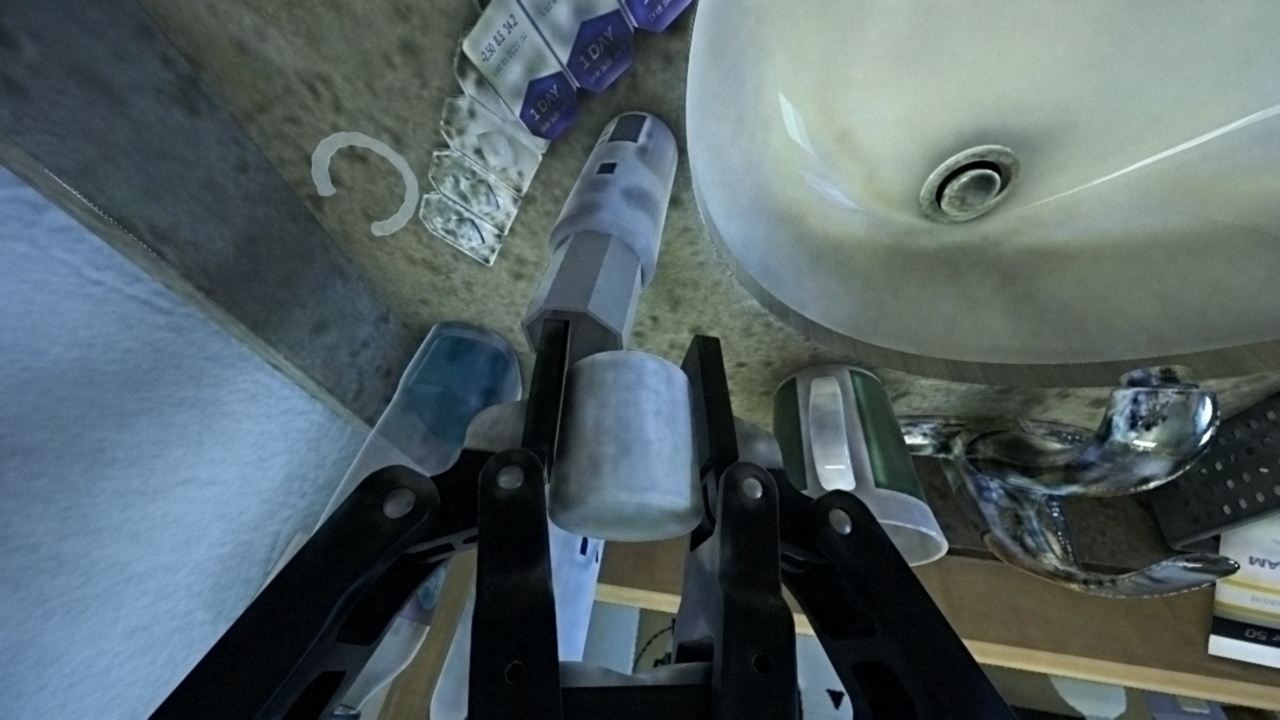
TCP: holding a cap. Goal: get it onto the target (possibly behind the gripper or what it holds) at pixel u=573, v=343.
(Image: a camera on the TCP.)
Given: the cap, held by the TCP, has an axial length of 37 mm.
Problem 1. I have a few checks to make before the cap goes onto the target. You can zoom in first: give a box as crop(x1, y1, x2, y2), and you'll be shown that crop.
crop(480, 210, 820, 550)
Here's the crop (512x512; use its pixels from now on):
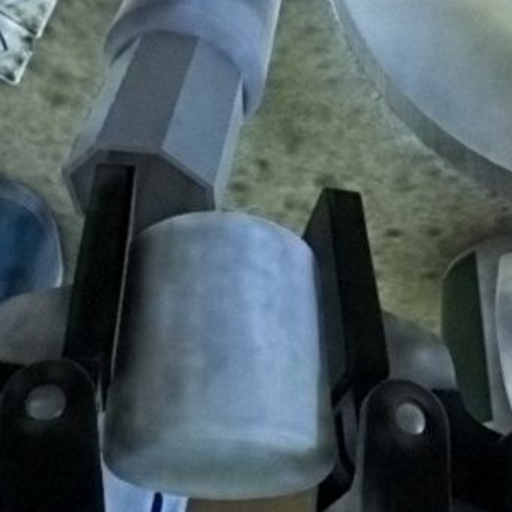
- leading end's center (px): (220, 265)
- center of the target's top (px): (140, 201)
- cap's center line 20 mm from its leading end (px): (217, 367)
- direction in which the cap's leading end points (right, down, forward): [0.00, -0.79, 0.61]
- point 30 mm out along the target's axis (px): (90, 345)
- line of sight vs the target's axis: 52.0 deg
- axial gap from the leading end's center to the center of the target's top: 7.7 mm
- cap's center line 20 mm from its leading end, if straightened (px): (199, 365)
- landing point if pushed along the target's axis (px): (228, 232)
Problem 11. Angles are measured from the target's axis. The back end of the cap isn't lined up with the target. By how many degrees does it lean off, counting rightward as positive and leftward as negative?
+8.7°
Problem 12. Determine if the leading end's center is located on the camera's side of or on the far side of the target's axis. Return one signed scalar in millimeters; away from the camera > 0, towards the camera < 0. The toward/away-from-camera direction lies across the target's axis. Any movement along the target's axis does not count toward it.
+2.1
